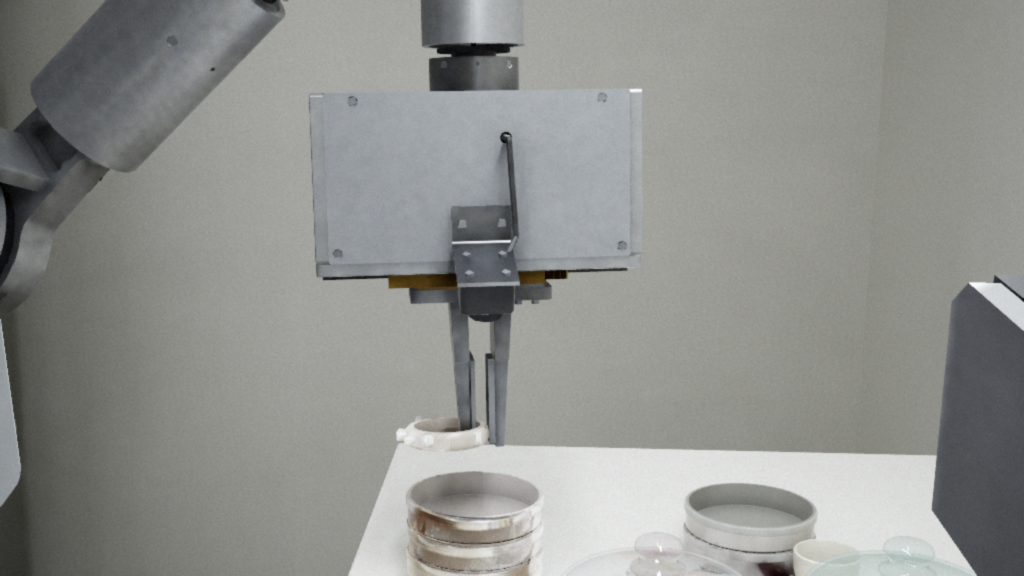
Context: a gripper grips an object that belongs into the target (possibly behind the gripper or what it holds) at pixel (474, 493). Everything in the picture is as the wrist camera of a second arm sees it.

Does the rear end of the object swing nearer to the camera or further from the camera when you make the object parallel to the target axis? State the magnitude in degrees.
Nearer, 4.5 deg
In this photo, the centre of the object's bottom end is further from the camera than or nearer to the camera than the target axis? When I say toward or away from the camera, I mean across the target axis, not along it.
Nearer
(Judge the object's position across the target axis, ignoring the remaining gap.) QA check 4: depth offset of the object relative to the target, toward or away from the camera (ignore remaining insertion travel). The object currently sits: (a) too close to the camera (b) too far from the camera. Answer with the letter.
a
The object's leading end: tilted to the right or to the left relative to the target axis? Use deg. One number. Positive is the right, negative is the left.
1.8
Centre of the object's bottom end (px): (447, 442)
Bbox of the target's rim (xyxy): [410, 472, 538, 516]
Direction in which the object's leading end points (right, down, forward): [0.02, 0.99, 0.10]
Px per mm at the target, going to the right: 2.0
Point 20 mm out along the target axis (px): (475, 454)
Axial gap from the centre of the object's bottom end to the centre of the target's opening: 29 mm
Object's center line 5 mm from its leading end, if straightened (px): (447, 433)
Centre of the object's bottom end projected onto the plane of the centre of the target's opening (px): (446, 499)
